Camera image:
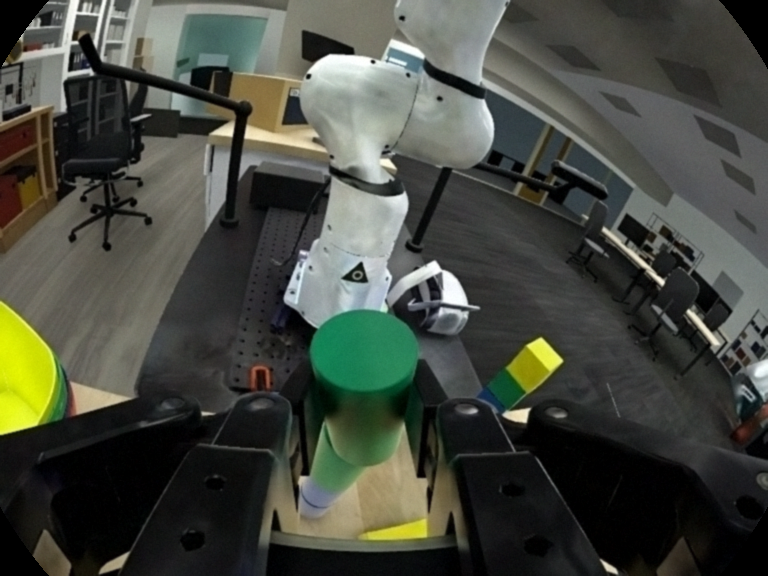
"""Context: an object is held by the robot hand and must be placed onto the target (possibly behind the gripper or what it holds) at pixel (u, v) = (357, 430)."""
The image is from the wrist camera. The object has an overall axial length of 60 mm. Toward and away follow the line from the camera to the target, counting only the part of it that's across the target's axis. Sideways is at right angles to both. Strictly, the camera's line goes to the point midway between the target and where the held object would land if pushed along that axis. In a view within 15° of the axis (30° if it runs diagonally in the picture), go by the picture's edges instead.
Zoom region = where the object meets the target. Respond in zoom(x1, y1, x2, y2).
zoom(280, 310, 530, 560)
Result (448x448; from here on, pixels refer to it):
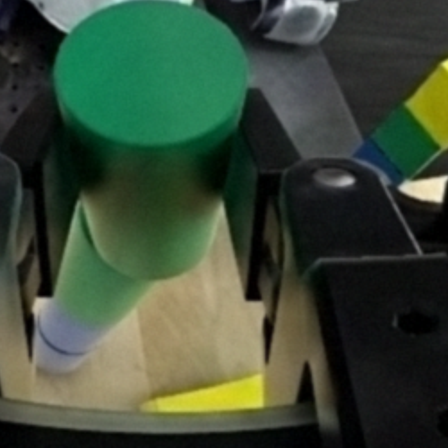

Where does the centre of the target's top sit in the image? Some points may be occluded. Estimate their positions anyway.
[138, 216]

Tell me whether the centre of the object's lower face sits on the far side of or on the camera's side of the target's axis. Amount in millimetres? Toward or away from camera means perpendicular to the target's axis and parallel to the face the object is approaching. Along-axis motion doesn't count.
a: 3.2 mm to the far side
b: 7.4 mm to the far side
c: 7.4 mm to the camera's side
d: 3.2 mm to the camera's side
d

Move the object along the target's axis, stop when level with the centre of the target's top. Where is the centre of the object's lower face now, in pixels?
[145, 234]

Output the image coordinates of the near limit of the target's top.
[108, 261]

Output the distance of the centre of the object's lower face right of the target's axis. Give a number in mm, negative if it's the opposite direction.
4.0

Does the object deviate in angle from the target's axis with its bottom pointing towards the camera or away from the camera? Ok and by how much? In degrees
away, 9°

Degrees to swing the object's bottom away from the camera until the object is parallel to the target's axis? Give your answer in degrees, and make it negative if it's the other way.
-9

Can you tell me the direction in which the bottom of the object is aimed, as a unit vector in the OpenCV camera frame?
[-0.04, 0.78, 0.62]

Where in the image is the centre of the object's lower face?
[152, 223]

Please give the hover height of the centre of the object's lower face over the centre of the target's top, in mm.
6.4 mm

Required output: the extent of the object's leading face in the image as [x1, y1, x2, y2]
[90, 171, 214, 281]

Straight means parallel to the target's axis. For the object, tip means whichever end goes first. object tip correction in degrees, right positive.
-13

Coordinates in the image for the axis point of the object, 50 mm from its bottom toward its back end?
[151, 100]

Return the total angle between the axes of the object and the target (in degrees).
16°
